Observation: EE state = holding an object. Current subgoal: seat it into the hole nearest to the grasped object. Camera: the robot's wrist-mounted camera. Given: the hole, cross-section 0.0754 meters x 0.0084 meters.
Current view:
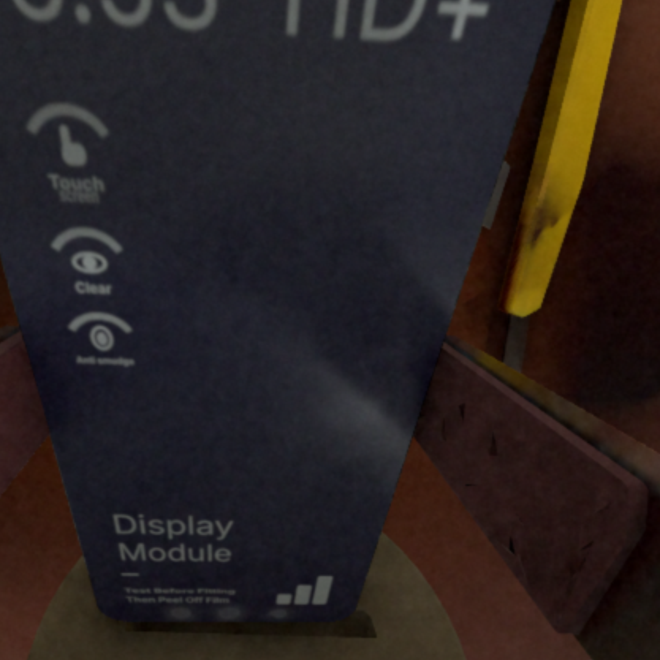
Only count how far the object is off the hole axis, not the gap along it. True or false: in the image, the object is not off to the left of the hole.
False
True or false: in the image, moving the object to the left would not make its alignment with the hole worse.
False
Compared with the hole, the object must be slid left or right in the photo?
Right
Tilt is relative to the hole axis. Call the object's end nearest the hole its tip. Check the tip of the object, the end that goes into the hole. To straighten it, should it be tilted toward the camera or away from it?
Toward the camera
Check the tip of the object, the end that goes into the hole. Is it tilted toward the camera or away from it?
Away from it
